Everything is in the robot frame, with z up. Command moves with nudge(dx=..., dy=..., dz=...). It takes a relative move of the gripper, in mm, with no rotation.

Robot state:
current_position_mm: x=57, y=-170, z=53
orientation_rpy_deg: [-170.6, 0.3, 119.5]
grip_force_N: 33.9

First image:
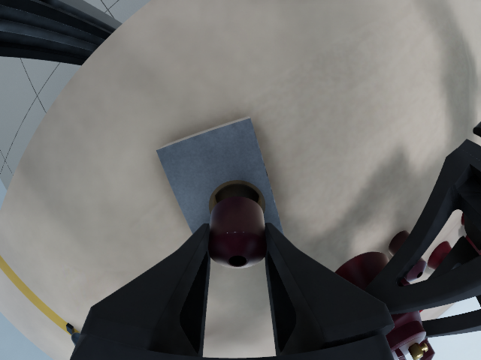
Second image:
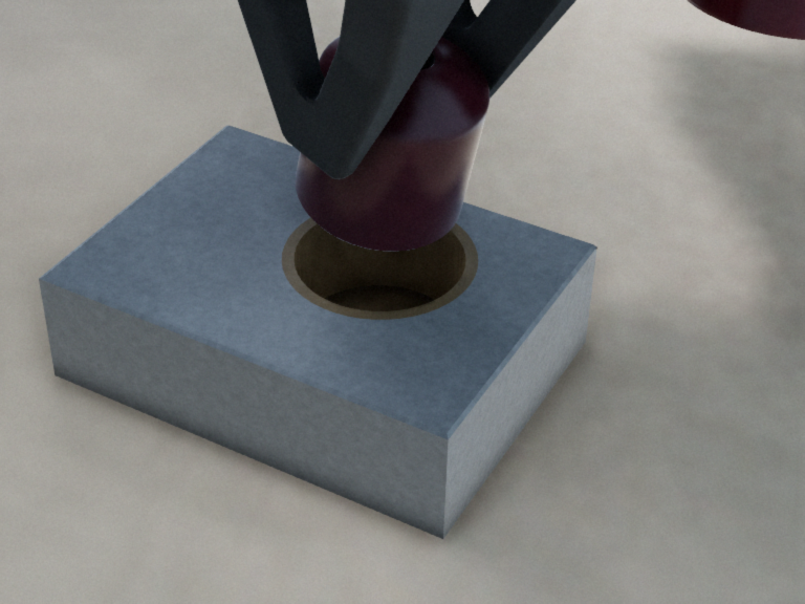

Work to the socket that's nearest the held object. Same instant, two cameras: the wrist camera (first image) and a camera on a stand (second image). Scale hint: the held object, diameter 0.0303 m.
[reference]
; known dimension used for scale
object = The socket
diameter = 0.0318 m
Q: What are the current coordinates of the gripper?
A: x=57, y=-170, z=53

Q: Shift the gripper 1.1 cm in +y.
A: nudge(dx=0, dy=11, dz=0)
